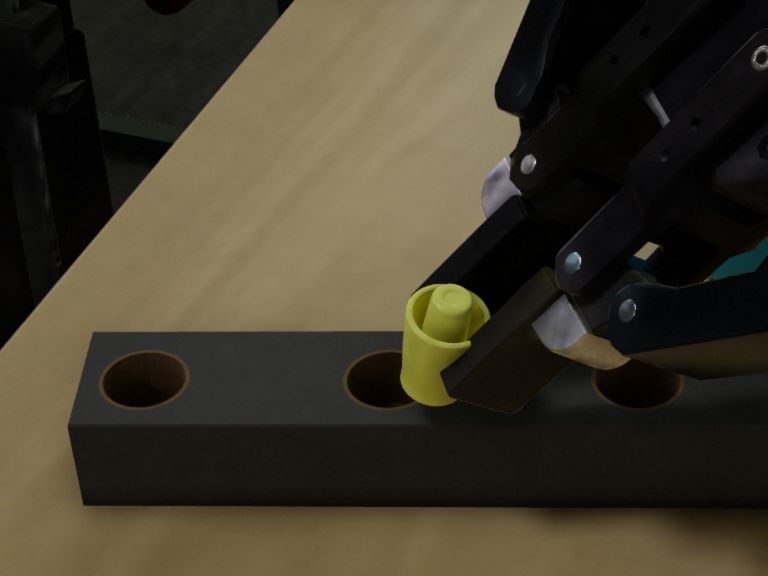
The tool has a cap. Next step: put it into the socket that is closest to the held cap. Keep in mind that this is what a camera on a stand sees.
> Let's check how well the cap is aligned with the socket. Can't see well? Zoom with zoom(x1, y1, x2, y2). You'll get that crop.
zoom(250, 220, 580, 550)
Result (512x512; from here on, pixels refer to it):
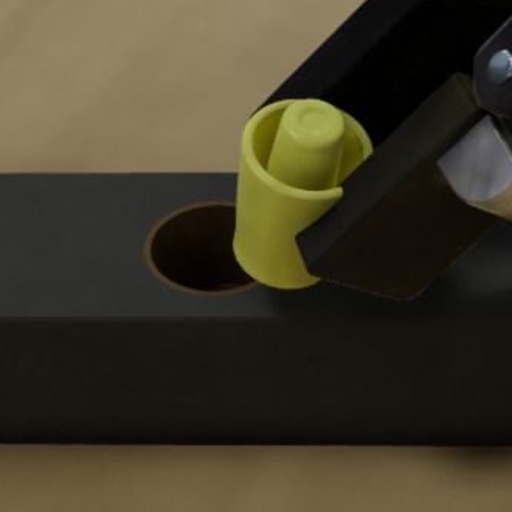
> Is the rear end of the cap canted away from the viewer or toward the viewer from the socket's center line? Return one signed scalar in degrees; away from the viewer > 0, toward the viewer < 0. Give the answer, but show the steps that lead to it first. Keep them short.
If it were straight, the cap would be seen about 49° from end-on
It's seen about 40° from end-on
Its rear end leans 49 - 40 = 9° toward the viewer, so its leading end points away from the viewer
Final answer: -9
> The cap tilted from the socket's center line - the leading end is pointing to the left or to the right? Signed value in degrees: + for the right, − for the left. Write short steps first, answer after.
Leading end at (283, 249)
20 mm back along its center line: (305, 159)
If it were straight, that would be at (279, 141)
The difference has a component of 24.5 px to the right
At about 7.15 px/mm, that's 24.5 / 7.15 = 3.4 mm
Its rear end leans asin(3.4 / 20) = 10° that way, so its leading end points to the left
Final answer: -10
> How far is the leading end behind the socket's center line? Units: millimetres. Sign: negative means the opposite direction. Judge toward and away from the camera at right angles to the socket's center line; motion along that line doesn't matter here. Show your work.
Leading end at (283, 249), socket at (215, 247)
Gap along the axis ≈ 8.9 mm
Pushed straight in, it lands at (285, 294)
Its miss has a component of 50.4 px toward the viewer
Scale that way ≈ 4.5 px/mm
Offset = 50.4 / 4.5 = 11.2 mm
Final answer: -11.2
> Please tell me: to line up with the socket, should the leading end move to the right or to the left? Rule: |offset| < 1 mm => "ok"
left
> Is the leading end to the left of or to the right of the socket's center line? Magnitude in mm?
right, 10.0 mm
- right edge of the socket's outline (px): (280, 244)
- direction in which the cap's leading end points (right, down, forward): [-0.13, 0.66, 0.73]
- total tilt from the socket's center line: 14°
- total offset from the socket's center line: 15.0 mm
